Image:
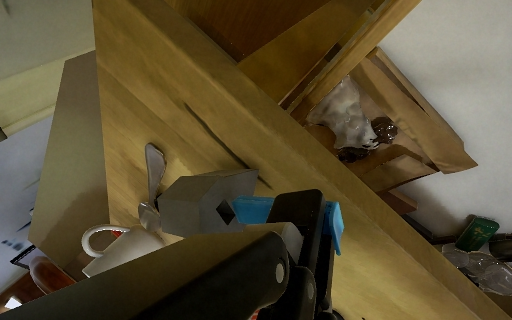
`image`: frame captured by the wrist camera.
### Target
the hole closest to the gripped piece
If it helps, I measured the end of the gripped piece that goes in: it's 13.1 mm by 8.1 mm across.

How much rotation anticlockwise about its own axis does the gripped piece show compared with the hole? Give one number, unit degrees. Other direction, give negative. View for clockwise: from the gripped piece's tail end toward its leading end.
-14
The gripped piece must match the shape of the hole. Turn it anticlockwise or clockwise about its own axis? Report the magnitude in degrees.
14° anticlockwise
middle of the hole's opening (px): [226, 212]
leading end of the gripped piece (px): [239, 208]
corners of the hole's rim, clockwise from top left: [224, 198], [235, 214], [227, 226], [215, 209]
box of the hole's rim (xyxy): [215, 198, 235, 226]
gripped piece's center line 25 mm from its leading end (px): [275, 213]
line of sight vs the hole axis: 43°
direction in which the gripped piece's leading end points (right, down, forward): [-0.76, 0.04, 0.65]
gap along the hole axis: 10 mm
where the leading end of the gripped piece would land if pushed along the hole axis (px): [226, 207]
